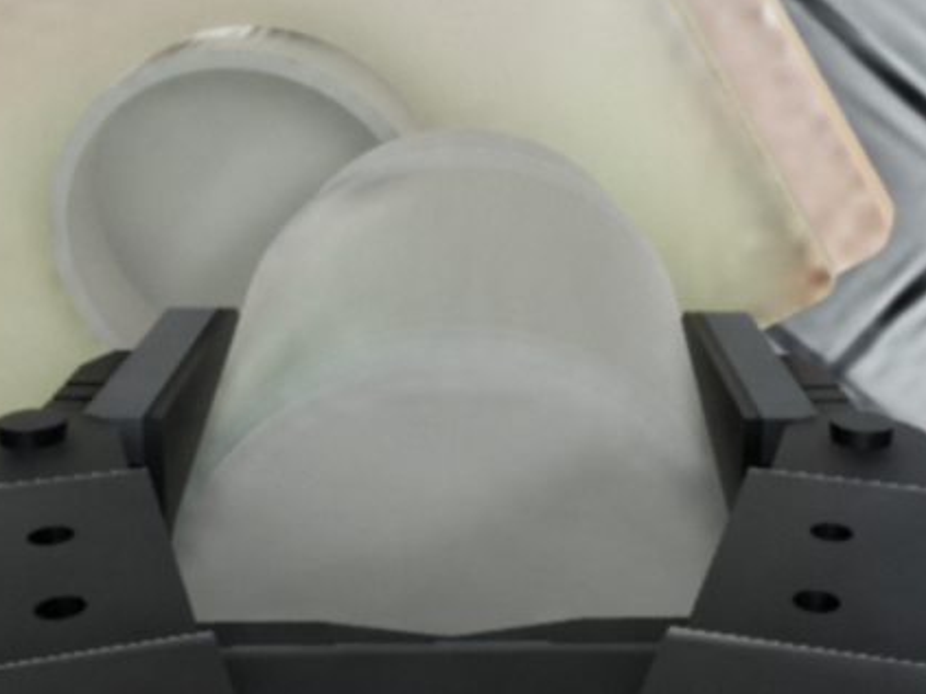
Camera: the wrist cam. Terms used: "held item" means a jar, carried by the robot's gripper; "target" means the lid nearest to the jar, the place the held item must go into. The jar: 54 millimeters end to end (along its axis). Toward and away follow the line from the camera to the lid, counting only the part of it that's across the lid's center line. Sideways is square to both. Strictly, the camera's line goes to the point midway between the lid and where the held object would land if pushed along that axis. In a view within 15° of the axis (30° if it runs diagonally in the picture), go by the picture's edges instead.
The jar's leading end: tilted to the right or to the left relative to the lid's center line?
left
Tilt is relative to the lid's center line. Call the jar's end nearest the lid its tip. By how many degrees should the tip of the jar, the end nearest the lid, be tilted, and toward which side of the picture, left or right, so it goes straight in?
5° to the right
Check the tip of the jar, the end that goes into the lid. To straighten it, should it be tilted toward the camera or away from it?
Away from it
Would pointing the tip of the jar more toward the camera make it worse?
Yes
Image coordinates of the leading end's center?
(465, 294)
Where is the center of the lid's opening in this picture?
(243, 238)
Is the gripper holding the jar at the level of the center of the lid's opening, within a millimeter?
no
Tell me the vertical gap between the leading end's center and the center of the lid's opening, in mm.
7.5 mm
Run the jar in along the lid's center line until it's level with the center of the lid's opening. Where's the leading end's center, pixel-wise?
(470, 269)
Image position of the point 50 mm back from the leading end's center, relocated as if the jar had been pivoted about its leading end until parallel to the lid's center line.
(416, 531)
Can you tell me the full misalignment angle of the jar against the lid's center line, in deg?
6°
